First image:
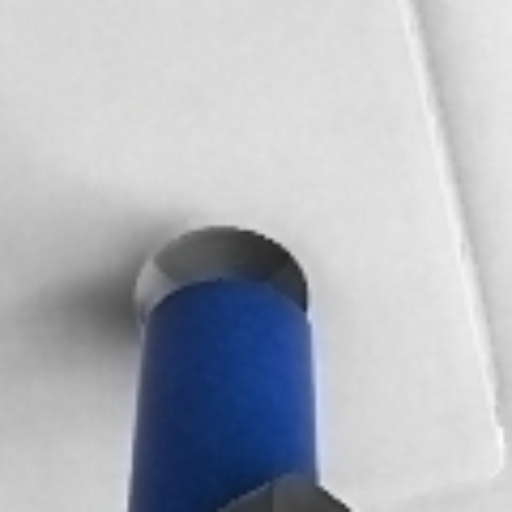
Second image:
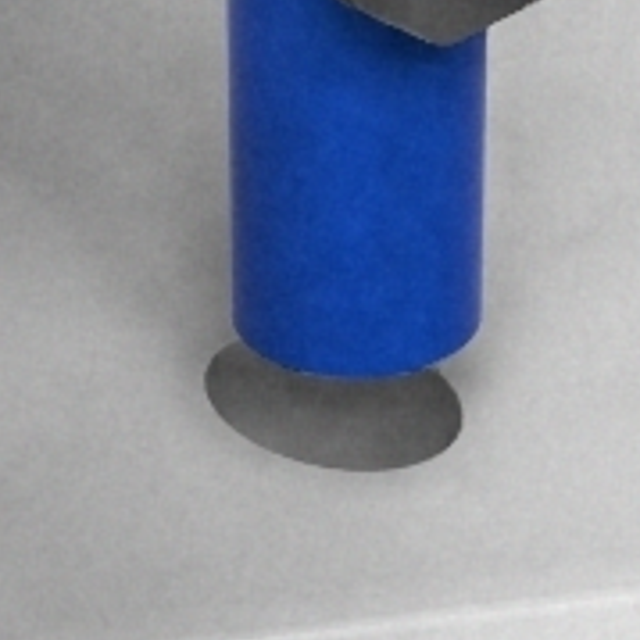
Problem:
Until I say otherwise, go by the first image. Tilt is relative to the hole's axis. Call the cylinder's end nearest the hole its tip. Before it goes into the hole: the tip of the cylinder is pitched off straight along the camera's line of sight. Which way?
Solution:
Toward the lens

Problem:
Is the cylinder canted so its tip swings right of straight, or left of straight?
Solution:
Right
